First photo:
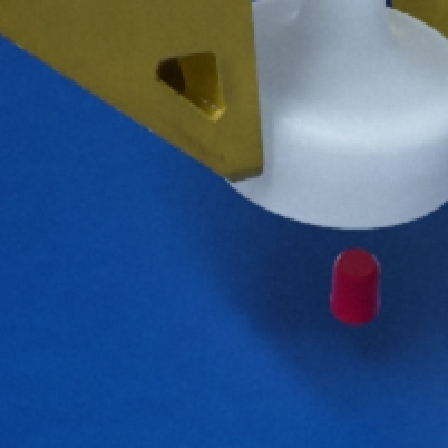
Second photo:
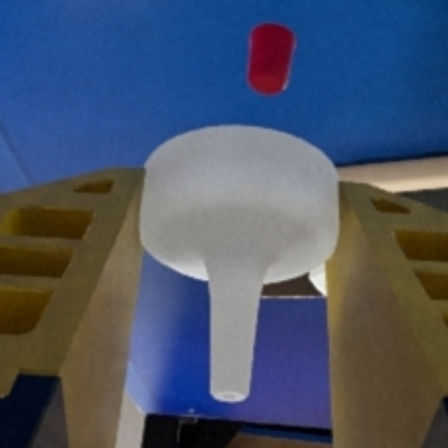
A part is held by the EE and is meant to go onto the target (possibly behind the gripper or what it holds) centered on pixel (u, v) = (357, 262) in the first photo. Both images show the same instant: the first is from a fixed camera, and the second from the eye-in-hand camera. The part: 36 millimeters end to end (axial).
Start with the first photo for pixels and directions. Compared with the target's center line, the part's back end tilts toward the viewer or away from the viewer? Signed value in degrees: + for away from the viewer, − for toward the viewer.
6
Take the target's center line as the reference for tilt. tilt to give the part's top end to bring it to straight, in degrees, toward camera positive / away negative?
+6°
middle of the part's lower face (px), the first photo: [341, 147]
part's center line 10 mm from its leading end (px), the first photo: [343, 68]
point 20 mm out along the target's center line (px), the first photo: [363, 155]
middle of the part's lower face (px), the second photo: [241, 183]
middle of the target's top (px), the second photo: [267, 85]
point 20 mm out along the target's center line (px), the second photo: [254, 185]
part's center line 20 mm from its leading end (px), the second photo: [235, 294]
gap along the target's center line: 20.8 mm
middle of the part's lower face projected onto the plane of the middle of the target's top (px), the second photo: [254, 78]
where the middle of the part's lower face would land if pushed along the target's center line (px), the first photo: [338, 260]
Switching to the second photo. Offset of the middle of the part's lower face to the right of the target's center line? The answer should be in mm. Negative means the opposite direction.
-2.3
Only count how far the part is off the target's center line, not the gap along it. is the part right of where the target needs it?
no
